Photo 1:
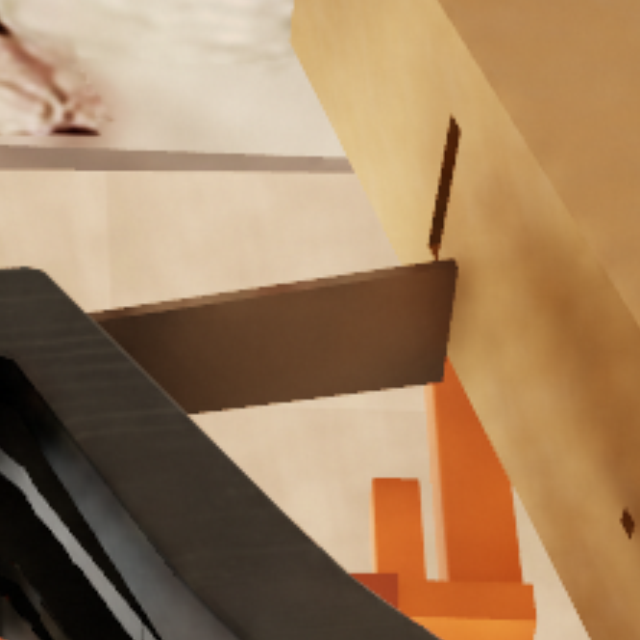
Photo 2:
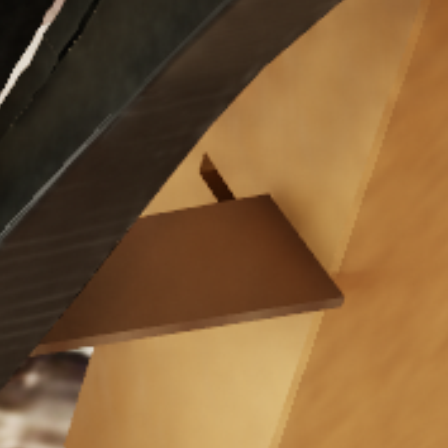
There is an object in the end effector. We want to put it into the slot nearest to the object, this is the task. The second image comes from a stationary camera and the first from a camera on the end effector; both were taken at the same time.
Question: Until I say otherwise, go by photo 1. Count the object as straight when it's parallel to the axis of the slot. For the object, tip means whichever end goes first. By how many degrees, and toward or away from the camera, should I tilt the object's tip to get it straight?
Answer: 2 degrees, away from the camera.

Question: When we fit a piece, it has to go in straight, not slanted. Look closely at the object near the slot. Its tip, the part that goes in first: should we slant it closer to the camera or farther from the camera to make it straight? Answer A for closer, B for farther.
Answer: B

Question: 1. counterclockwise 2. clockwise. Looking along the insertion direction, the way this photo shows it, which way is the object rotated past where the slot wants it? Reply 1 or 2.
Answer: 1

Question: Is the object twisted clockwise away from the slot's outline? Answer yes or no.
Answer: No

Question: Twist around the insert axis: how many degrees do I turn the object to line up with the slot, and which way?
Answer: 2°, clockwise

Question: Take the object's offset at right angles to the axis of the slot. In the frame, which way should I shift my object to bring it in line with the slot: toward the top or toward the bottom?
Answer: top

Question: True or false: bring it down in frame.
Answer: False

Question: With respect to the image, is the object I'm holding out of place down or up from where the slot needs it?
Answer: down

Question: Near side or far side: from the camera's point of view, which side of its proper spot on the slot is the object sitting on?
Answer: Far side
